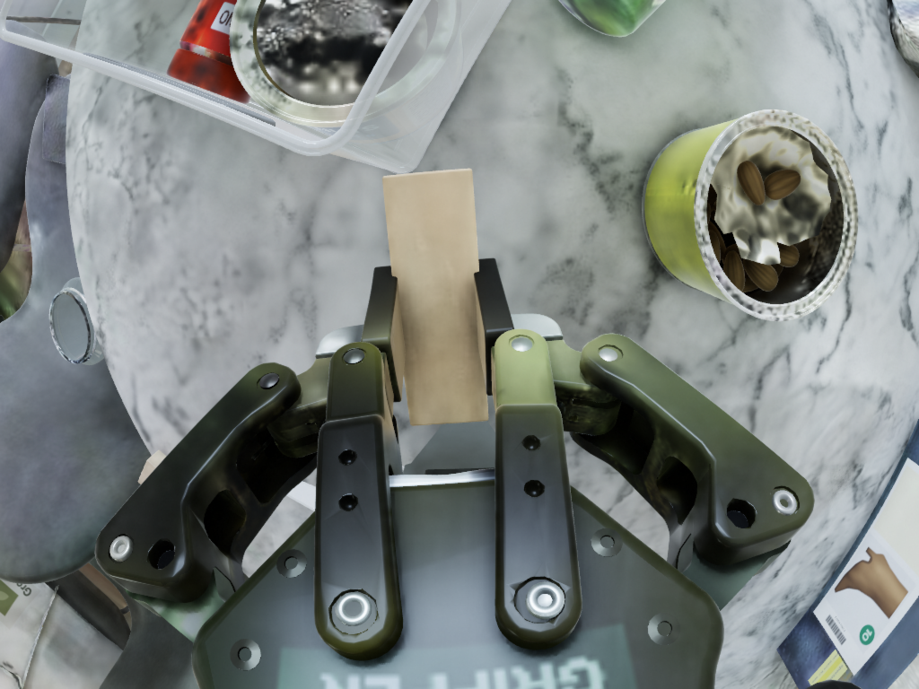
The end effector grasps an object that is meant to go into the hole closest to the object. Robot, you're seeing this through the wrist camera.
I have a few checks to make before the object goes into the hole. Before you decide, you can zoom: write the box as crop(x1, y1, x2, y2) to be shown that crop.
crop(340, 100, 800, 560)
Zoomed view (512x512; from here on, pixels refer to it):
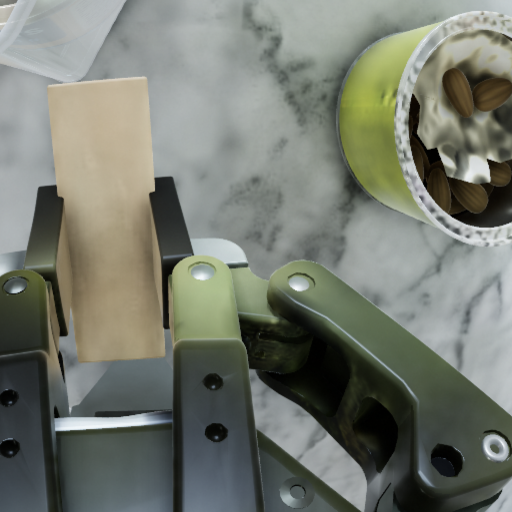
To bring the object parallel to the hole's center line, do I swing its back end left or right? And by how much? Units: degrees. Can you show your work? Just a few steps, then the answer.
Leading end at [121, 349]
50 mm back along its center line: [106, 178]
If it were straight, that would be at [110, 177]
The difference has a component of 4.2 px left
At about 3.79 px/mm, that's 4.2 / 3.79 = 1.1 mm
Its back end leans asin(1.1 / 50) = 1° that way, so its leading end points right
=> right, 1°
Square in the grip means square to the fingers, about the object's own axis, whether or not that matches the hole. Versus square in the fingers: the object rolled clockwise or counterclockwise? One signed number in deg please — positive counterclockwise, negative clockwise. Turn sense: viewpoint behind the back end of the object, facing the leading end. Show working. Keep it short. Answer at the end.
Across its leading end, its midline runs from [80, 351] to [164, 346]
Square in the fingers, that would run from [80, 352] to [163, 345]
So it's rolled about 1° clockwise
=> -1
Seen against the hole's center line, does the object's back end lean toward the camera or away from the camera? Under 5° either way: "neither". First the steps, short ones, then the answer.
If it were straight, the object would be seen about 65° from end-on
It's seen about 63° from end-on
Its back end leans 65 - 63 = 2° toward the camera, so its leading end points away from the camera
=> neither
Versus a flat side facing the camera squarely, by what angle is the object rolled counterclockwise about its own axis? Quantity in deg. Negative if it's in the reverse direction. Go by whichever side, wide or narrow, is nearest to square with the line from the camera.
-3
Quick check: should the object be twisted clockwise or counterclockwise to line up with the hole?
clockwise
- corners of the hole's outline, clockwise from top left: [95, 411], [178, 409], [180, 439], [89, 441]
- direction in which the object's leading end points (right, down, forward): [0.07, 0.94, 0.33]
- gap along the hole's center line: 27.0 mm
